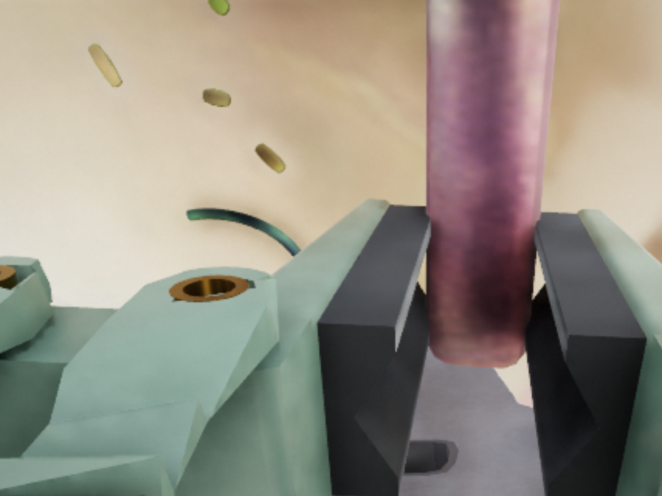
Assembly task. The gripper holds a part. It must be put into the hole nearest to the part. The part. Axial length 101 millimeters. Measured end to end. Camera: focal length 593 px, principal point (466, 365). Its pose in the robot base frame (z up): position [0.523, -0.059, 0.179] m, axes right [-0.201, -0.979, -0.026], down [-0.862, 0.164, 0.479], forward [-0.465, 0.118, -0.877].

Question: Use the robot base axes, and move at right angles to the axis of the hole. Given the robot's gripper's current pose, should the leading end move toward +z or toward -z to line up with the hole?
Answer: +z

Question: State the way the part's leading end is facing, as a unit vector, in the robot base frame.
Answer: [-0.97, 0.22, 0.02]

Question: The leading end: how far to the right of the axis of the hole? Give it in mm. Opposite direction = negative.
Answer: 16

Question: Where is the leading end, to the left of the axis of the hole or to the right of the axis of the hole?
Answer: right

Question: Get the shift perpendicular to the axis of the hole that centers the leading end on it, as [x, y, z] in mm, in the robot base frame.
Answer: [2.5, 15.5, 6.9]

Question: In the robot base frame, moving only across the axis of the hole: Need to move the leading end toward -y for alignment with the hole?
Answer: no

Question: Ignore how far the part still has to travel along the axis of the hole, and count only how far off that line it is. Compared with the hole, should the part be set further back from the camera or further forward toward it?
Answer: Further forward

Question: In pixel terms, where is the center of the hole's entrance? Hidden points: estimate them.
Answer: (398, 457)

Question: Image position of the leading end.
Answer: (479, 362)

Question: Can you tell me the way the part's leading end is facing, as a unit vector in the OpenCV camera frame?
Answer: [-0.03, 0.88, 0.47]

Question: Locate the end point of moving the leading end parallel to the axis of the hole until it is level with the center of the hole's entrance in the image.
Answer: (482, 434)

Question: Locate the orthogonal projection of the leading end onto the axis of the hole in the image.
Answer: (389, 383)

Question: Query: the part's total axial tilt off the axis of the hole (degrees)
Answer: 4.1°
